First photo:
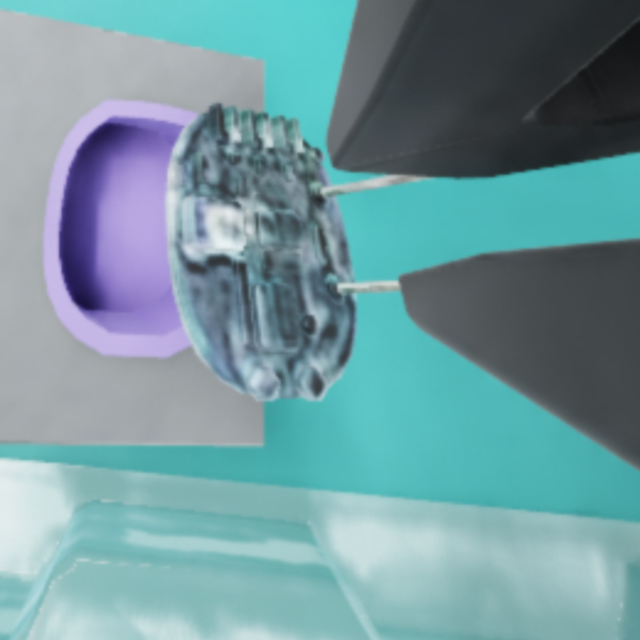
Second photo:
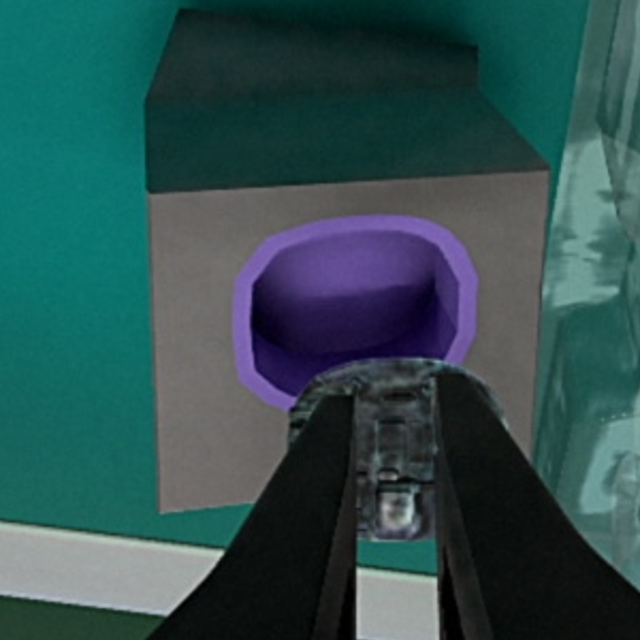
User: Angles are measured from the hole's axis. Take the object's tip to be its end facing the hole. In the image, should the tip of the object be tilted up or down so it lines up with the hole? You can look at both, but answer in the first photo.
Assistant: up

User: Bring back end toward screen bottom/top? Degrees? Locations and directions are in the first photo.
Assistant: Toward screen bottom, 13°

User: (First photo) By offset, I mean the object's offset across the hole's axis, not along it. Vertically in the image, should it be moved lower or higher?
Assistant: Lower

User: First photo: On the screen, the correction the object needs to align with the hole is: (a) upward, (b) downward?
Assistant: (b) downward

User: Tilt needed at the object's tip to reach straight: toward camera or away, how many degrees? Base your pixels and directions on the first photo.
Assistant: Away, 7°

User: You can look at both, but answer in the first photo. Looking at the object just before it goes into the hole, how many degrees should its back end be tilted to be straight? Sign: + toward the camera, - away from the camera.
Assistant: +7°
